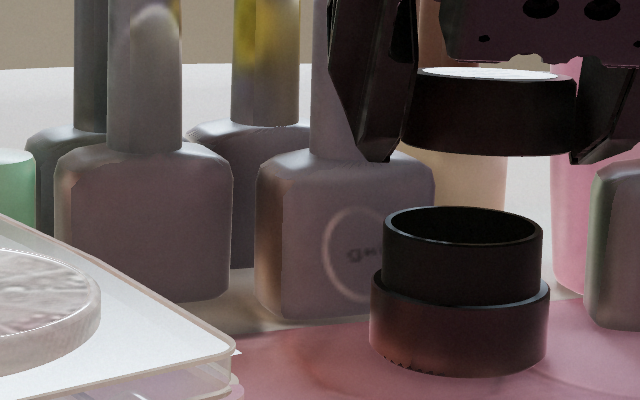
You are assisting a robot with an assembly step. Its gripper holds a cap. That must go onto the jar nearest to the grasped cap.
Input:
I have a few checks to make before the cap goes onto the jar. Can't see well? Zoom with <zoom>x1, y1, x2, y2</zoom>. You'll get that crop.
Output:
<zoom>290, 0, 640, 350</zoom>
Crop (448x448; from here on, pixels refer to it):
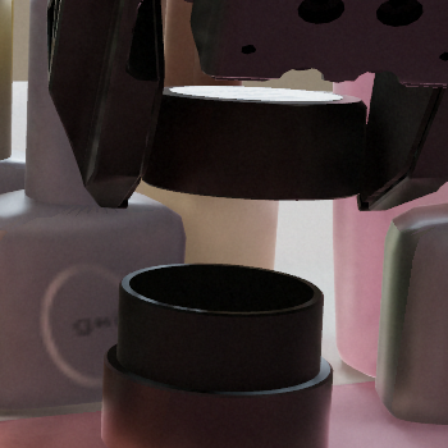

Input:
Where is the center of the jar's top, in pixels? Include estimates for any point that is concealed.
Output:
(221, 286)

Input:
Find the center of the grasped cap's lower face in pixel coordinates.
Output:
(252, 186)

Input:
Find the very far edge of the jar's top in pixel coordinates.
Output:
(223, 262)

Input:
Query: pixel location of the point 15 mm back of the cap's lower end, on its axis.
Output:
(256, 97)

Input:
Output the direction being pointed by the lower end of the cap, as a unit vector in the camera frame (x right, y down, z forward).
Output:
[-0.04, 0.99, 0.15]

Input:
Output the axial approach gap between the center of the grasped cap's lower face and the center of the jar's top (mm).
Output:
12.3 mm

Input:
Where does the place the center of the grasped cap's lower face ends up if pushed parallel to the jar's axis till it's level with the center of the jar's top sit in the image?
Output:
(247, 257)

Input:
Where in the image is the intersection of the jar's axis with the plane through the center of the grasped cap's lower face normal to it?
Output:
(225, 211)

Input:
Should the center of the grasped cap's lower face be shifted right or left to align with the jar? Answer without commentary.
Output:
left

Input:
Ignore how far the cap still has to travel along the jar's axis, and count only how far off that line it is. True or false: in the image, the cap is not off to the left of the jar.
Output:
True

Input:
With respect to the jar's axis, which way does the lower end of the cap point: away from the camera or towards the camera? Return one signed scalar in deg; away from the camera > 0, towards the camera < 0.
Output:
-5

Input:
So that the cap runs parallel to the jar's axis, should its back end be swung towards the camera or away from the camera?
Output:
towards

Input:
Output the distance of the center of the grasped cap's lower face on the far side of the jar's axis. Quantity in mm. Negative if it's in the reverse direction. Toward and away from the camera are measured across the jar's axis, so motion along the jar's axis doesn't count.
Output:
20.5

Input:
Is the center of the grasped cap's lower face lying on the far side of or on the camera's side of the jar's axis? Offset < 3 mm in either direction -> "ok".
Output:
far side

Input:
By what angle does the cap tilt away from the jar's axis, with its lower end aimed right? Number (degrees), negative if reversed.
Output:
0

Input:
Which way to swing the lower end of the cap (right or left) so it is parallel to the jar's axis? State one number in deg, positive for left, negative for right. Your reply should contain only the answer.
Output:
0
